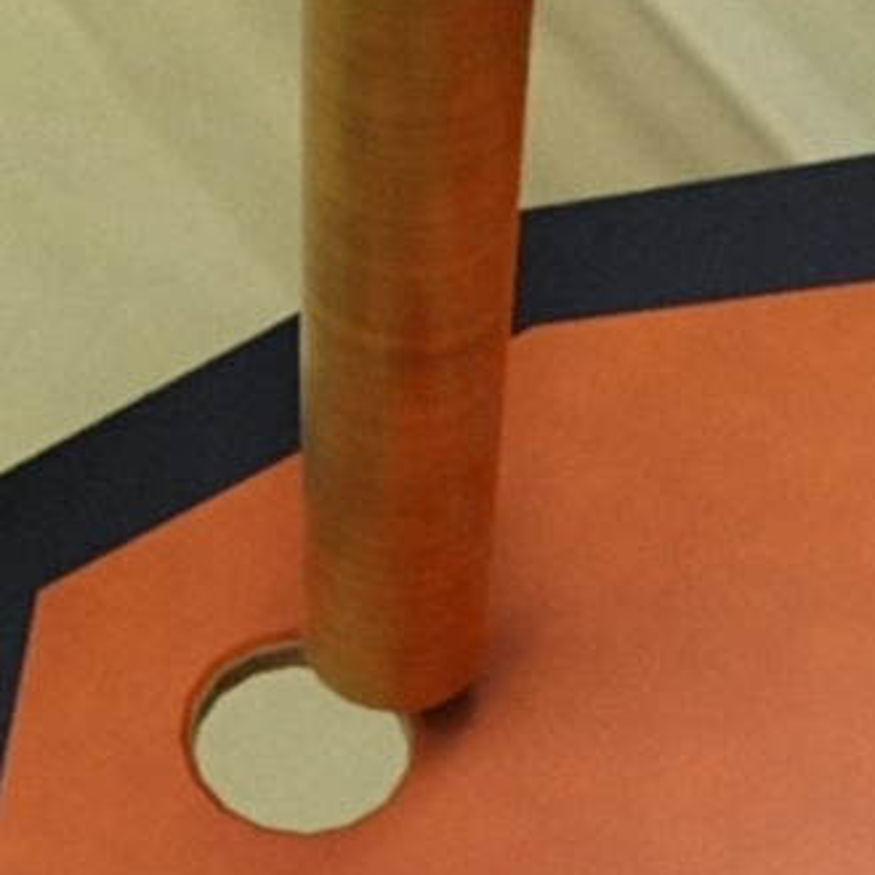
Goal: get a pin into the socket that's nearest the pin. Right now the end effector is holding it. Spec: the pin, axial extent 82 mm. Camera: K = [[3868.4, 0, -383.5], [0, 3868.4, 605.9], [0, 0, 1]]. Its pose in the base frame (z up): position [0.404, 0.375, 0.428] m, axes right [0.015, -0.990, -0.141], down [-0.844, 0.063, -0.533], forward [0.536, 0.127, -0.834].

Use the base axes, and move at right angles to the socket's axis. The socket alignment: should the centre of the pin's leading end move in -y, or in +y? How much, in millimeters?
4 mm +y
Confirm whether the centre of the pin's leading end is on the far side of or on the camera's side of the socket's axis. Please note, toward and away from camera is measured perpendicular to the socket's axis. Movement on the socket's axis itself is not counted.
far side
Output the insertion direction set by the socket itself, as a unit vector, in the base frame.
[0.00, 0.00, -1.00]
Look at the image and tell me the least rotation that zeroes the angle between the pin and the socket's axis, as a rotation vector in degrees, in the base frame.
[0, 0, 0]
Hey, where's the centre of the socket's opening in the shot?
(301, 731)
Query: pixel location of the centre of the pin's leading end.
(393, 652)
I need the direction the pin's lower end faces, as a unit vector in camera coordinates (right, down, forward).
[0.15, 0.53, 0.83]
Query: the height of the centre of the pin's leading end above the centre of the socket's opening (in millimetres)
2
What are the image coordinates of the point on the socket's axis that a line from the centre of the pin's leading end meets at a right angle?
(302, 703)
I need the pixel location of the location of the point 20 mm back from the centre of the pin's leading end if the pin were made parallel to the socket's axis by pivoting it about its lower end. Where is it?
(406, 389)
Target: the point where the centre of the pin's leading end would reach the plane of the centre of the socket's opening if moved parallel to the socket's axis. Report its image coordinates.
(391, 680)
